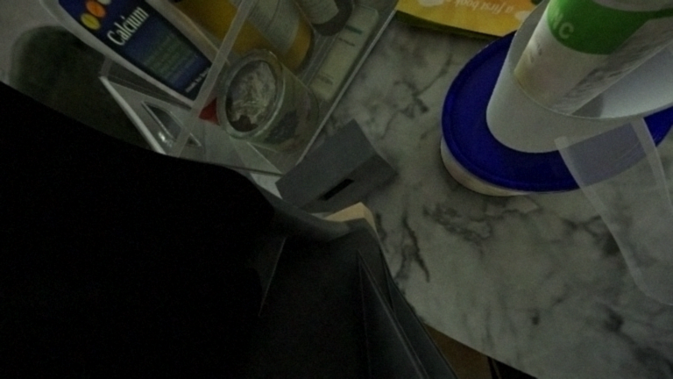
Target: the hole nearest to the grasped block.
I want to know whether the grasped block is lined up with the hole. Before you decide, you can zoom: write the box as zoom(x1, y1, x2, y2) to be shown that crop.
zoom(280, 150, 400, 270)
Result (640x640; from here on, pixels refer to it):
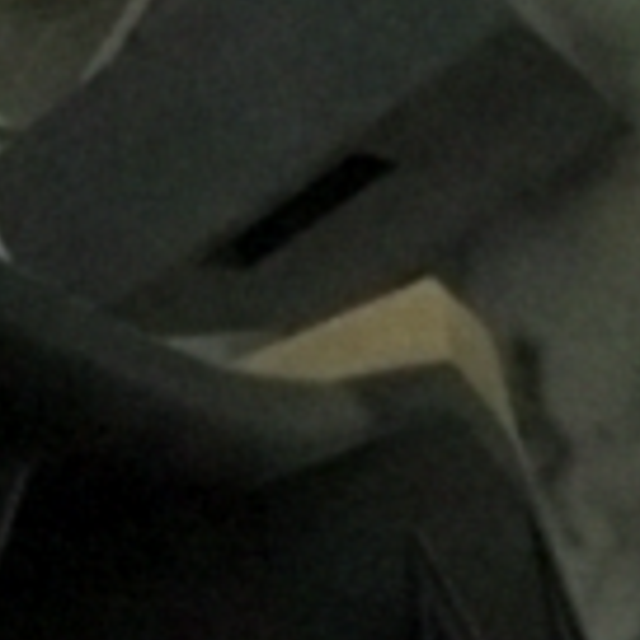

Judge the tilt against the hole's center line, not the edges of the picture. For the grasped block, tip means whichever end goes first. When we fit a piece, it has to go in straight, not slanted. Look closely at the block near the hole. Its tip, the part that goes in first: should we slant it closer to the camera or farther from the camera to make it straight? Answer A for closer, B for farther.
A

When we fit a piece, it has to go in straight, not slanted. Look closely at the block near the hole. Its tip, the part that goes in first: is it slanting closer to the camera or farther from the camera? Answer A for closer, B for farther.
B

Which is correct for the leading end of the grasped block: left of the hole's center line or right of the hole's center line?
Left

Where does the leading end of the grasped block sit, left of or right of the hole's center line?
Left

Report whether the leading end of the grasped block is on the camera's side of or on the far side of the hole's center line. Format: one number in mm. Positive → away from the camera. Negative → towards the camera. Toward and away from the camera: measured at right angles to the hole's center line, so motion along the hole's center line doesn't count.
-16

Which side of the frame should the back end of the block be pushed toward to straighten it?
Right

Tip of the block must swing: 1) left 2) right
1

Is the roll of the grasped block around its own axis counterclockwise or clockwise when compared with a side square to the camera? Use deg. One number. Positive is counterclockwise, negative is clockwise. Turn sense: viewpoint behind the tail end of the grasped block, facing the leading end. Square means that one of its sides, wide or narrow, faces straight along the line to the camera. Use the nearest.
24

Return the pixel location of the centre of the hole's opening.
[298, 214]

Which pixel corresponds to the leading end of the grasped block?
[357, 347]

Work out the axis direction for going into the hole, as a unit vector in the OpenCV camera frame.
[-0.48, -0.84, 0.27]

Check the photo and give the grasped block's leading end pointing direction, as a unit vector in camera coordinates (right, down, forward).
[-0.13, -0.79, 0.60]

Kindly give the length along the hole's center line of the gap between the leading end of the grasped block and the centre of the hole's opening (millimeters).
20 mm

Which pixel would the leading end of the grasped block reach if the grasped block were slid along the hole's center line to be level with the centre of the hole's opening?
[267, 188]

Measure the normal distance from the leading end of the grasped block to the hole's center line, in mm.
16 mm

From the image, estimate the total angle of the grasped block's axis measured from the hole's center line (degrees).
28 degrees
